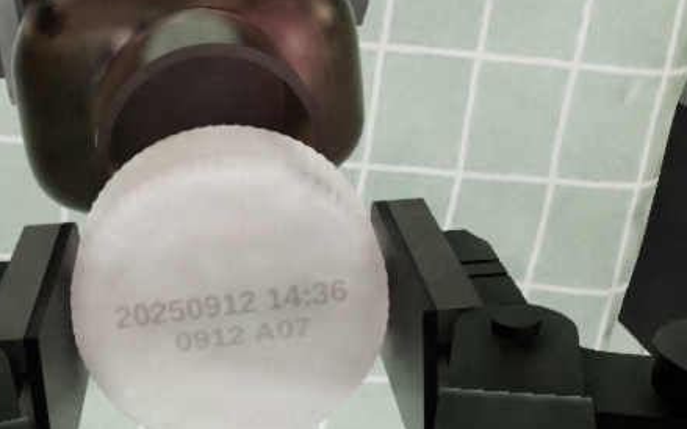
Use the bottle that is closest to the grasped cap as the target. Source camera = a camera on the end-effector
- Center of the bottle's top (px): [212, 157]
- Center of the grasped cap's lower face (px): [227, 266]
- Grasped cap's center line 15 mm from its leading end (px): [230, 314]
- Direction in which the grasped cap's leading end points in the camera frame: [-0.03, -0.32, 0.95]
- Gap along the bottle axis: 14.3 mm
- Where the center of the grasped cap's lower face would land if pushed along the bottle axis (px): [217, 227]
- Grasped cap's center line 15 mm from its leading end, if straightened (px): [241, 315]

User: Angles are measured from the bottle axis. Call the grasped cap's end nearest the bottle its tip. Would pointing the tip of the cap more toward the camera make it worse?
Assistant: No

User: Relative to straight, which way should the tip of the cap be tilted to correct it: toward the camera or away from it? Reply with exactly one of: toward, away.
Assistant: toward

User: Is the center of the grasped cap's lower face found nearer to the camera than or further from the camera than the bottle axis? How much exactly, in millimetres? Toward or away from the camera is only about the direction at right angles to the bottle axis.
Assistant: Further, 11.1 mm

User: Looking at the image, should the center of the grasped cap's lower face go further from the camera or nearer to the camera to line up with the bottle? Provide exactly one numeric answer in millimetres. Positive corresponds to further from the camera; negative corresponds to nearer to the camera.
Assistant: -11.1

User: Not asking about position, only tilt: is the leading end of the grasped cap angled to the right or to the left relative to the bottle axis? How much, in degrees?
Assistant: Right, 5°
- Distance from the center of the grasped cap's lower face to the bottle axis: 11.4 mm
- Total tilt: 5°
